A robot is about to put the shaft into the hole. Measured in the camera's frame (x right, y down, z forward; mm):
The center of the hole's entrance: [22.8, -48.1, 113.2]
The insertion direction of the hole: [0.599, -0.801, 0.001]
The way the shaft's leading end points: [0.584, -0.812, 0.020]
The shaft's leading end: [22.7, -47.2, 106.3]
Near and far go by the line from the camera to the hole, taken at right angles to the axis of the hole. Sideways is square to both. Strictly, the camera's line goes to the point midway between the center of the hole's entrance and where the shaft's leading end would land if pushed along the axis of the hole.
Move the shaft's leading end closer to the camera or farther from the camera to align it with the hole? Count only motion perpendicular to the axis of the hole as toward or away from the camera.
Farther
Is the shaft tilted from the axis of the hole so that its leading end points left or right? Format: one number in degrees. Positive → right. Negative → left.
-1
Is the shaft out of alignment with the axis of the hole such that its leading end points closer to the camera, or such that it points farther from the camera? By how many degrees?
Farther, 1°
